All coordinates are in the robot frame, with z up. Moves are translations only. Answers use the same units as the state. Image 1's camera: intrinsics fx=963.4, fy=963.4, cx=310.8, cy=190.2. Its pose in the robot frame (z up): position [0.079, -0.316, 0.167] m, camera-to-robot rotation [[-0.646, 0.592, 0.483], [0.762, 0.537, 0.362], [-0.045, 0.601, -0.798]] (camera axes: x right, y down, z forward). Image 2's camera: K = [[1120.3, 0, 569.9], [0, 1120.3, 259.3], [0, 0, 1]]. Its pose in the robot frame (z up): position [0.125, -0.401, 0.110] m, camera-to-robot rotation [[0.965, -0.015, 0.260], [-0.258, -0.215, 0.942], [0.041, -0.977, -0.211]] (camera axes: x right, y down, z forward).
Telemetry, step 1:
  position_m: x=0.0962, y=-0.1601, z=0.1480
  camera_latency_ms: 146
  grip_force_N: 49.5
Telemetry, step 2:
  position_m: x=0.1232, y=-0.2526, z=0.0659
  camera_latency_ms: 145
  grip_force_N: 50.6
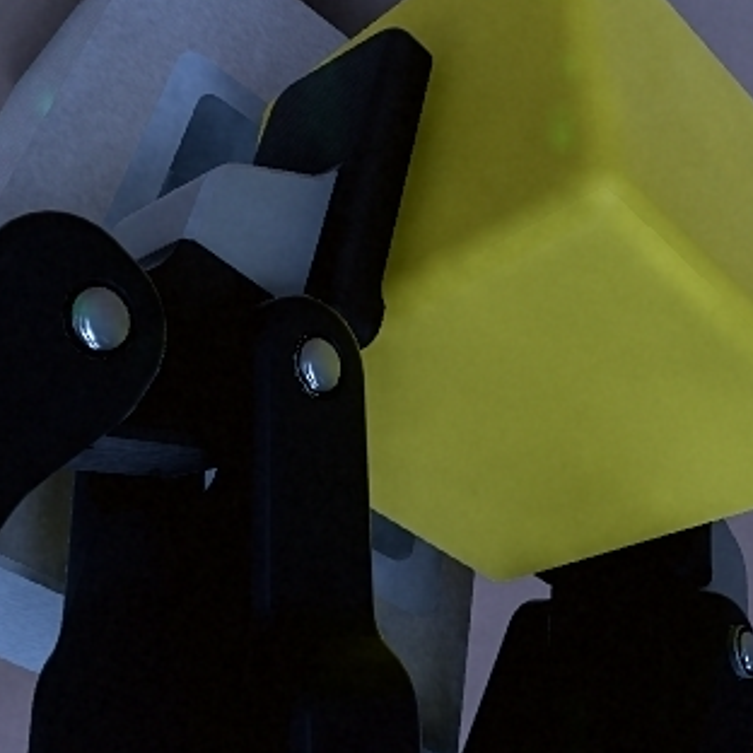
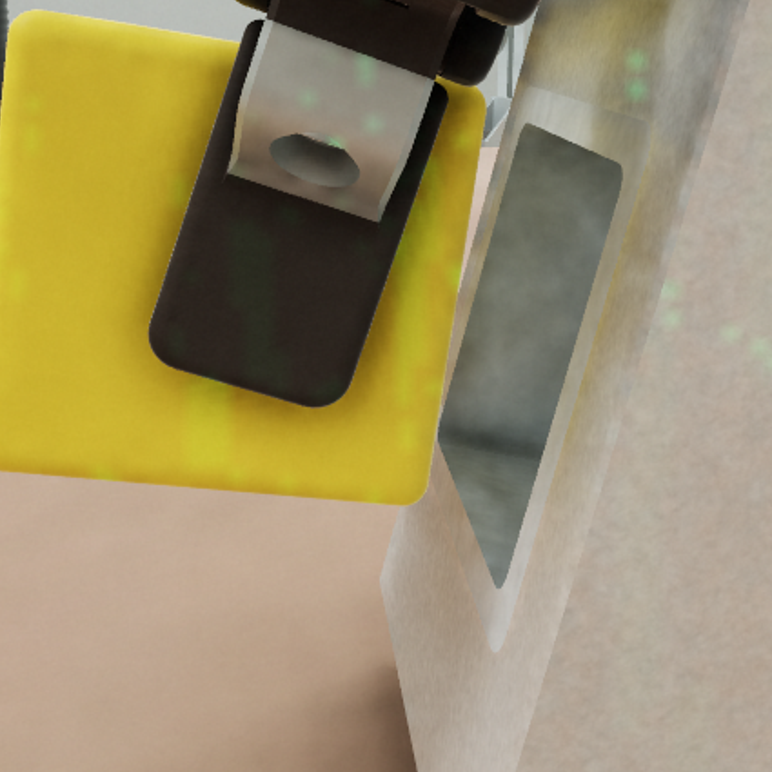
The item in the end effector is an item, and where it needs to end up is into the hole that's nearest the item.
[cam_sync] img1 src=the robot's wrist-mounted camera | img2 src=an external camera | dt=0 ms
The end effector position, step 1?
x=0.0962, y=-0.1601, z=0.1480
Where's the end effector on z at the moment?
0.0659 m
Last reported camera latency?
145 ms
